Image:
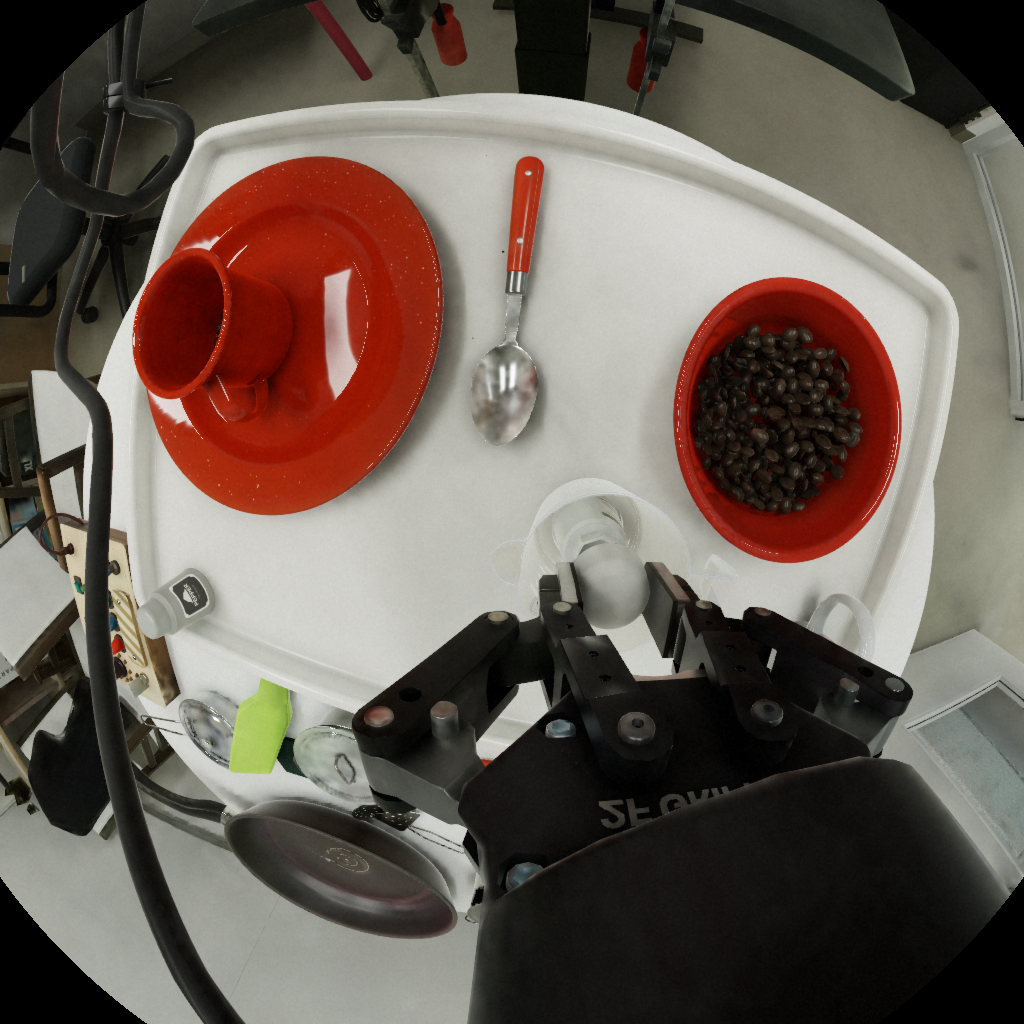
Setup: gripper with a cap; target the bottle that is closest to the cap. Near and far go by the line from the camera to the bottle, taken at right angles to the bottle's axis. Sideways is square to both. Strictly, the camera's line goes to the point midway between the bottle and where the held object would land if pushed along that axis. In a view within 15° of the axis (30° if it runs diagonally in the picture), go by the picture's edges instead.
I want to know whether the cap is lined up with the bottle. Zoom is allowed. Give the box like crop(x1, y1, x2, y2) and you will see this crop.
crop(520, 490, 680, 650)
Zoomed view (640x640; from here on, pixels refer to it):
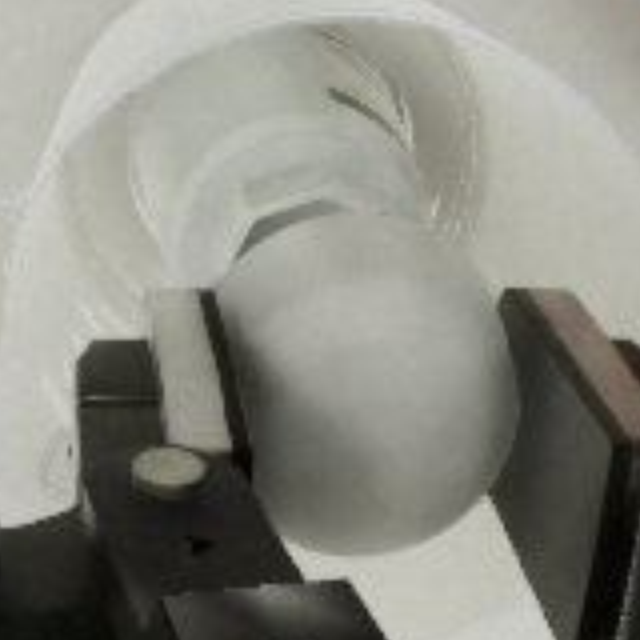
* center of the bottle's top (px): (315,287)
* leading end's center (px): (346,365)
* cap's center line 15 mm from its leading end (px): (373,433)
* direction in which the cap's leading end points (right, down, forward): [0.04, -0.26, 0.96]
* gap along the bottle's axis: 41 mm
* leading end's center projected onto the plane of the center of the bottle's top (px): (301,231)
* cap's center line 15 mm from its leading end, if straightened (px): (367,430)
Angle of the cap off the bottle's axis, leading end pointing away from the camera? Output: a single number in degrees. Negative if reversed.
-2
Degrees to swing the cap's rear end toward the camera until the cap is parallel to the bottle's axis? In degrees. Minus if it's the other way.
+2
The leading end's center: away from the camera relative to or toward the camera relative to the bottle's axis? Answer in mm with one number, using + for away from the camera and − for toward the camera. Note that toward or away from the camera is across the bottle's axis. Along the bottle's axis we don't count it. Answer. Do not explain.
-7
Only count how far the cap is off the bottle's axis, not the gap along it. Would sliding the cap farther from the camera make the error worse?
No
